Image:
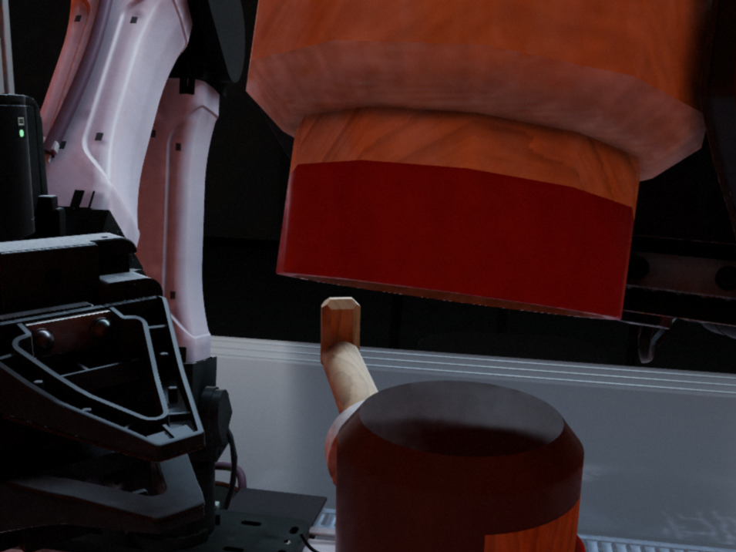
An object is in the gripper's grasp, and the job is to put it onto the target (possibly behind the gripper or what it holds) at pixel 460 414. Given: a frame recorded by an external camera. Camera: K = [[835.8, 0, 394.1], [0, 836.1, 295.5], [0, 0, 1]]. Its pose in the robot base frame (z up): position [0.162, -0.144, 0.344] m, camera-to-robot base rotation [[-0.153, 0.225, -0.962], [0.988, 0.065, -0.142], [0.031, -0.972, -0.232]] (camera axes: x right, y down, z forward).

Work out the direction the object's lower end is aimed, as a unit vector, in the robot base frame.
[0.26, -0.07, -0.96]
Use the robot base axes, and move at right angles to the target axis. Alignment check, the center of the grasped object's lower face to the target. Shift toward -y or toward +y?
+y
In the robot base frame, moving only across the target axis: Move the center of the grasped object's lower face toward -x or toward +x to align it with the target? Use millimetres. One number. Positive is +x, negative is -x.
-12.1
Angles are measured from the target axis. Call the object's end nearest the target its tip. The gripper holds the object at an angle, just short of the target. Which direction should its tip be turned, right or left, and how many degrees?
Right, 5 degrees
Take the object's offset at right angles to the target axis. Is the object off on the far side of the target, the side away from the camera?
No
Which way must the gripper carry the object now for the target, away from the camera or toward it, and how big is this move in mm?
Away from the camera, 11.9 mm.
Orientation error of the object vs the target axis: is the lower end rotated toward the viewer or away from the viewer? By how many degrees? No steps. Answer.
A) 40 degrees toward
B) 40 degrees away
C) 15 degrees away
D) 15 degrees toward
D
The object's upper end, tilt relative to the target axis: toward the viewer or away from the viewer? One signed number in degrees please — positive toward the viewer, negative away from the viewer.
-15
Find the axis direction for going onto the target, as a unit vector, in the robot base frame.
[0.00, 0.00, -1.00]
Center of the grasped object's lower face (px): [446, 297]
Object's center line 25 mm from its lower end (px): [466, 148]
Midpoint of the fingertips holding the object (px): [453, 47]
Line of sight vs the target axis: 69 degrees
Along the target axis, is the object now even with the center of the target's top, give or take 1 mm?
No
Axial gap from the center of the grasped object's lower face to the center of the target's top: 25.1 mm
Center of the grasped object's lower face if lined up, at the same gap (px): [467, 282]
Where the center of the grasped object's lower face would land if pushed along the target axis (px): [440, 438]
